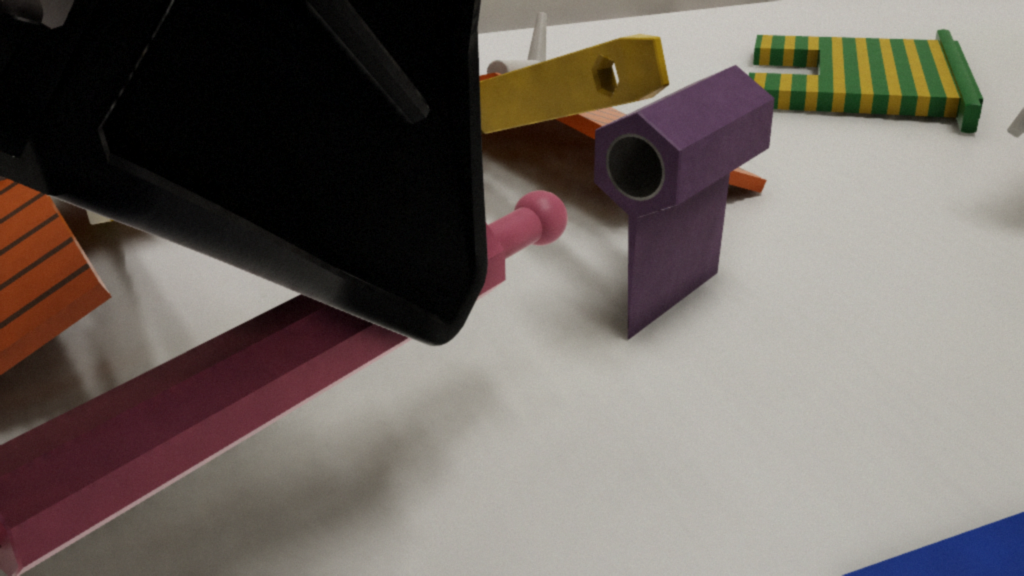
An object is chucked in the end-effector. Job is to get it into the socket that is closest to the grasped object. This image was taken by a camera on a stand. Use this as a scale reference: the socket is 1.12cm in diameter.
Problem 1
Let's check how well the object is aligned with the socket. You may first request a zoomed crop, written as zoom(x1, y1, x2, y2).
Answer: zoom(440, 30, 730, 320)
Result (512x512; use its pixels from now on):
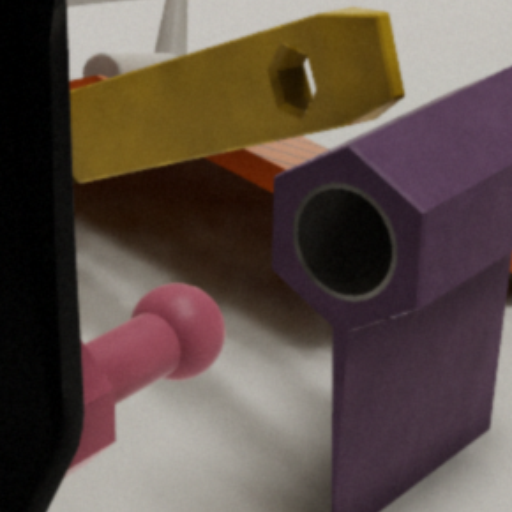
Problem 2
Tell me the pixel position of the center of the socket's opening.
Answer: [343, 242]
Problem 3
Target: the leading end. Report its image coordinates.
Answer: [205, 316]
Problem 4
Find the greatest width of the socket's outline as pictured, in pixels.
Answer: 112 px
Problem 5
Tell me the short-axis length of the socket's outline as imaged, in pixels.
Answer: 89 px
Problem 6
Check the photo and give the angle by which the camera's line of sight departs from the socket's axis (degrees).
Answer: 38 degrees
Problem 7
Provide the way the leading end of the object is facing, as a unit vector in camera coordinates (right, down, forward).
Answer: [0.63, -0.38, 0.68]
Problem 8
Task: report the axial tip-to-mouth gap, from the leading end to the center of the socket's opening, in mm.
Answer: 20.5 mm
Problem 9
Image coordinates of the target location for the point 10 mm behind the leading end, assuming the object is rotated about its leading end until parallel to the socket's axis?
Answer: [138, 352]
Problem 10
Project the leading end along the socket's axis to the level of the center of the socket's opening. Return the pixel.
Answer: [326, 250]
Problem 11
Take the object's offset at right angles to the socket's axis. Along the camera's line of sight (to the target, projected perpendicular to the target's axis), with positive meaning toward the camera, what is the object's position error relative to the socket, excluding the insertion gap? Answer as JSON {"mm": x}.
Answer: {"mm": -2.4}
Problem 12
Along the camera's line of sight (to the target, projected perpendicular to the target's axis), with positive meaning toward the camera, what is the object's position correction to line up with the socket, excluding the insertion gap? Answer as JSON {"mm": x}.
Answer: {"mm": 2.4}
